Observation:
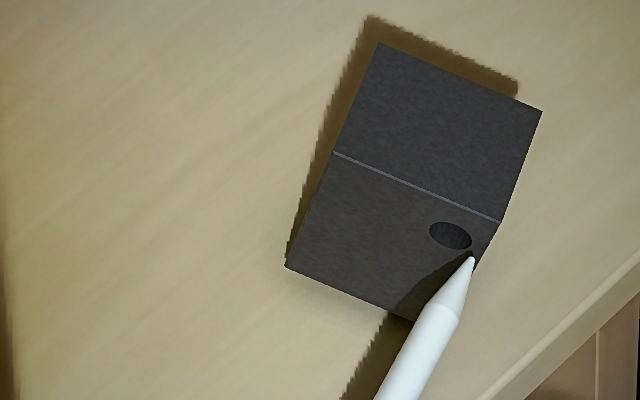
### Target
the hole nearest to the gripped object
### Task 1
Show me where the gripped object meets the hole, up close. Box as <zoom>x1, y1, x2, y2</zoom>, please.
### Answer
<zoom>400, 180, 570, 350</zoom>
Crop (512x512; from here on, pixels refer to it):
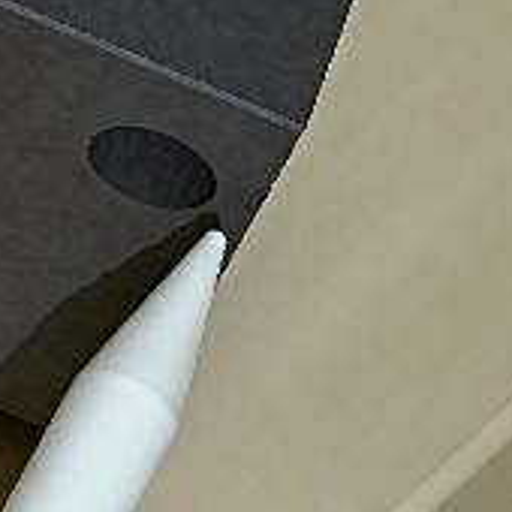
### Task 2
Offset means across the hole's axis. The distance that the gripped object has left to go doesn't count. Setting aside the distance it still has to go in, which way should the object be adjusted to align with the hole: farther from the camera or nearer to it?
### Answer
Farther
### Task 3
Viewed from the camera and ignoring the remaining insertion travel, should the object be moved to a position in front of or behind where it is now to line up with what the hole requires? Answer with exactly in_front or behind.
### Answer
behind
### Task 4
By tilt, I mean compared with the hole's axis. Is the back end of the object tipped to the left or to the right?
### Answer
left
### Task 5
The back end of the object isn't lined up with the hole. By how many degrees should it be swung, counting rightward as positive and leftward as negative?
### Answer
+7°
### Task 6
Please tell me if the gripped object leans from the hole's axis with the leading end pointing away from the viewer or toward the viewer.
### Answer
toward
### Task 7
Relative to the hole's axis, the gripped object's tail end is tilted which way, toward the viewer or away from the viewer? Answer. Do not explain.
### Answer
away
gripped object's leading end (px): (218, 234)
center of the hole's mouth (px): (151, 168)
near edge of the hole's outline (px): (164, 133)
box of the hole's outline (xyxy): [87, 126, 216, 210]
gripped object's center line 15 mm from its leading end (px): (135, 386)
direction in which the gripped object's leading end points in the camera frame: [0.45, -0.76, 0.47]
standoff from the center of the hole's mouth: 5.5 mm
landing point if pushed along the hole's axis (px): (239, 177)
